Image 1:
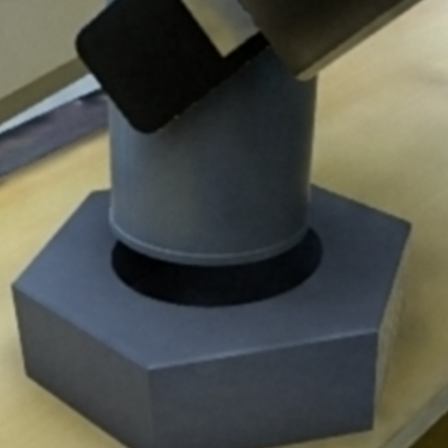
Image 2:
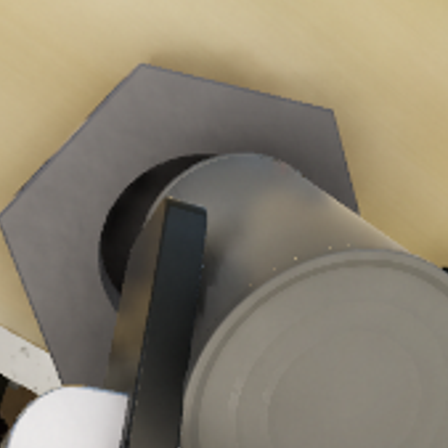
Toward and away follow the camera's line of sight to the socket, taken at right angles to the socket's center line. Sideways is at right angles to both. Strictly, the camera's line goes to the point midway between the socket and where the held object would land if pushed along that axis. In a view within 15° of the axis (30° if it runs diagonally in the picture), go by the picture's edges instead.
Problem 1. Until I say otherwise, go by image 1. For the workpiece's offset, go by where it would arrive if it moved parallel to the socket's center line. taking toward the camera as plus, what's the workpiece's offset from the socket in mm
-8 mm
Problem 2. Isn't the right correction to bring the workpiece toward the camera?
Yes
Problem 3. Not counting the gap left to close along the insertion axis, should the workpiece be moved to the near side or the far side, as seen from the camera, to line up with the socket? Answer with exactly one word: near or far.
near
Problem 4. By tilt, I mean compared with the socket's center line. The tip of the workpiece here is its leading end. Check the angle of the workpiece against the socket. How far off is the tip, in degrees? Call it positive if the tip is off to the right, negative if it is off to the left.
-4°
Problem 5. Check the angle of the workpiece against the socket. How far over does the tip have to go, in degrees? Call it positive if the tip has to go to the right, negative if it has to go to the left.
+4°
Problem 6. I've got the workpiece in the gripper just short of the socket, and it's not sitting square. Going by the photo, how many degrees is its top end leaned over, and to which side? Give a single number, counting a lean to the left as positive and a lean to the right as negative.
-4°
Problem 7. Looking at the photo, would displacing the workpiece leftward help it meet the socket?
No
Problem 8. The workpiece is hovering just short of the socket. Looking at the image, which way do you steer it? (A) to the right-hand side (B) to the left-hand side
A
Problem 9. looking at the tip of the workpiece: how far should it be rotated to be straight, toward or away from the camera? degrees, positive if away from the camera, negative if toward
+2°
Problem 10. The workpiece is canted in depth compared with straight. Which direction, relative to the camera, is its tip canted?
Toward the camera
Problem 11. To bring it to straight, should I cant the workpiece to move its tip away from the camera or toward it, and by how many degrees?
Tip away from the camera, 2°
